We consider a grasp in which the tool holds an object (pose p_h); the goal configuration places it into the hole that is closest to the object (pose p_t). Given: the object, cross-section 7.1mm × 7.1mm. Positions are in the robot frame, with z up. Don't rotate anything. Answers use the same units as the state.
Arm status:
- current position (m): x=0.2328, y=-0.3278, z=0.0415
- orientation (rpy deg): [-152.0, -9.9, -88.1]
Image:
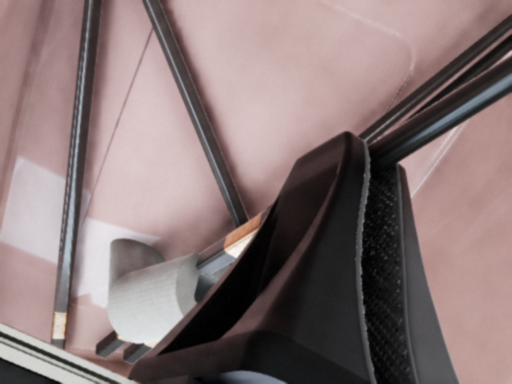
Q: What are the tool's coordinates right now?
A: x=0.2328, y=-0.3278, z=0.0415
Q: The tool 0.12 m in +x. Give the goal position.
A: x=0.3528, y=-0.3278, z=0.0415
